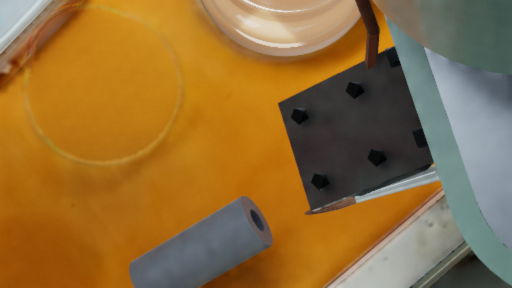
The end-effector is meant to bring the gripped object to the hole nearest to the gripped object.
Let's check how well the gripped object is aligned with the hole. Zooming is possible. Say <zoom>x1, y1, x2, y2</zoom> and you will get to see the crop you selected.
<zoom>220, 118, 390, 288</zoom>
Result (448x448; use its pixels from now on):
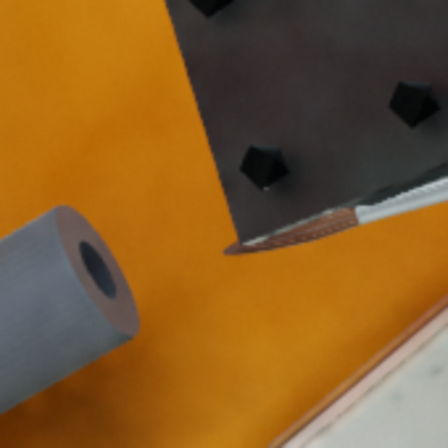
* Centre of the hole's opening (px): [98, 270]
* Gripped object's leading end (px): [223, 252]
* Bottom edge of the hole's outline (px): [115, 299]
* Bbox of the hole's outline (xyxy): [79, 240, 116, 299]
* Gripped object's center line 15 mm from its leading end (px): [331, 219]
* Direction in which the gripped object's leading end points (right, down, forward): [-0.93, 0.31, 0.20]
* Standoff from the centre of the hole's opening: 16.1 mm
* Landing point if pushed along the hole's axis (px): [122, 311]

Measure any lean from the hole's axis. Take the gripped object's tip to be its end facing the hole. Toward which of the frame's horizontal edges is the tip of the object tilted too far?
Toward the top edge

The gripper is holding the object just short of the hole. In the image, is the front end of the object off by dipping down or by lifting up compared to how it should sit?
up
